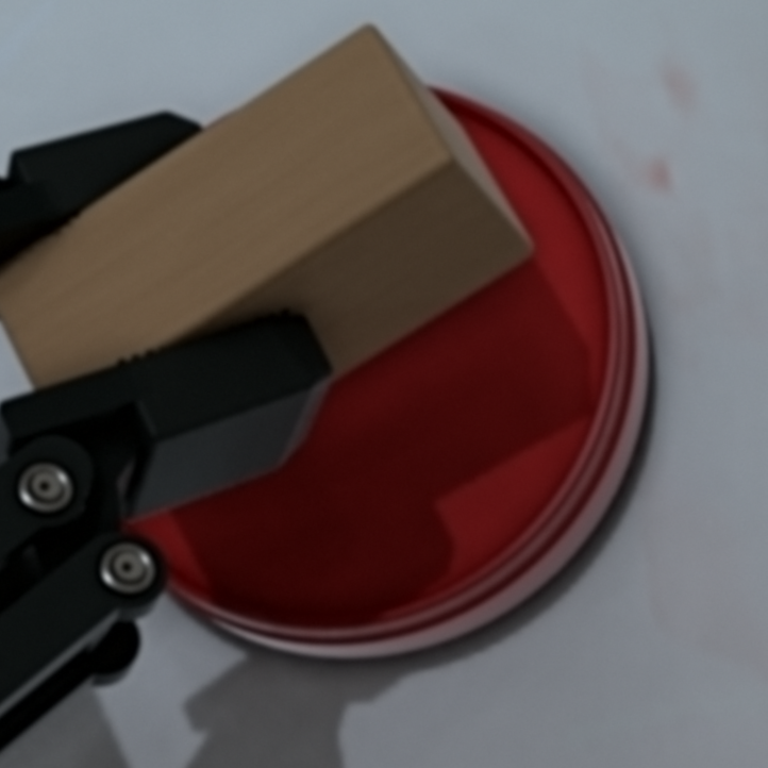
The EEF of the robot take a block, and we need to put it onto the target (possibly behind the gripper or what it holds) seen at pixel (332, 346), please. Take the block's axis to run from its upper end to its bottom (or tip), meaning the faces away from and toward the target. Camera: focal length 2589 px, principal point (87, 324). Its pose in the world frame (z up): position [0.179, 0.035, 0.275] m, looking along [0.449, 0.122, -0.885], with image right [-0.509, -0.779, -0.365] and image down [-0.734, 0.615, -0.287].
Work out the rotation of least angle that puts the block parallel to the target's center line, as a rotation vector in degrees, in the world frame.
[3, 0, 0]
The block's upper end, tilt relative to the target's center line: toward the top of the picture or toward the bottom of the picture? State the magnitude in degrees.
down, 1.2°
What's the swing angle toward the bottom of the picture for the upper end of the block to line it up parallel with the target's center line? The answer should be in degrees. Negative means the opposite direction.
-1.2
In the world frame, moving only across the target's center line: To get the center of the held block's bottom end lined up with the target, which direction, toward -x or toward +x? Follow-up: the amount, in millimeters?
+x, 4 mm
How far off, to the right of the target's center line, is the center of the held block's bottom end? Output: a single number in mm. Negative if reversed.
+4
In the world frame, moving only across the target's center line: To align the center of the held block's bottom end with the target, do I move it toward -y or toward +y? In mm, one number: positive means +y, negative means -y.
+2
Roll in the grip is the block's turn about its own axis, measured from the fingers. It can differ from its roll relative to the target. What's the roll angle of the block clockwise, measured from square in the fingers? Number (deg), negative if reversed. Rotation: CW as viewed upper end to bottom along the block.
-0.8
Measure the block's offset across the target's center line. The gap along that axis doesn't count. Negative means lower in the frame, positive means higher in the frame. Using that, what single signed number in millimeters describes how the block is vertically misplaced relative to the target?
-2 mm
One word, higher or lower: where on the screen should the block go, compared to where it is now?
higher
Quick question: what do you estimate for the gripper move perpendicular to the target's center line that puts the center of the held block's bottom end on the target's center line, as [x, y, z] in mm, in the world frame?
[3.6, 1.9, 0.0]
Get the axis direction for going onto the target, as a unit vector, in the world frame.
[0.00, 0.00, -1.00]
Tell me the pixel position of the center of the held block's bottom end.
(312, 306)
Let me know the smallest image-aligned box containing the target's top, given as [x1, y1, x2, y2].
[64, 79, 621, 631]
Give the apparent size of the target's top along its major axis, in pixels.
578 px
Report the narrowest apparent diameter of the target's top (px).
529 px
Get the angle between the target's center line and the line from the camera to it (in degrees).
23.3°
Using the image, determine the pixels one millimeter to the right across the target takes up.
8.8
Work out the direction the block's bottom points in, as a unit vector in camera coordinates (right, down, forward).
[0.41, 0.26, 0.88]
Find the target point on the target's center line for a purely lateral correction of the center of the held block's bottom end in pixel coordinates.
(278, 292)
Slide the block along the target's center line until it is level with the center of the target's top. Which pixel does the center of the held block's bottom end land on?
(364, 359)
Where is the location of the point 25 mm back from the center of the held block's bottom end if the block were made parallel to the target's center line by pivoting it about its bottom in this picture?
(235, 228)
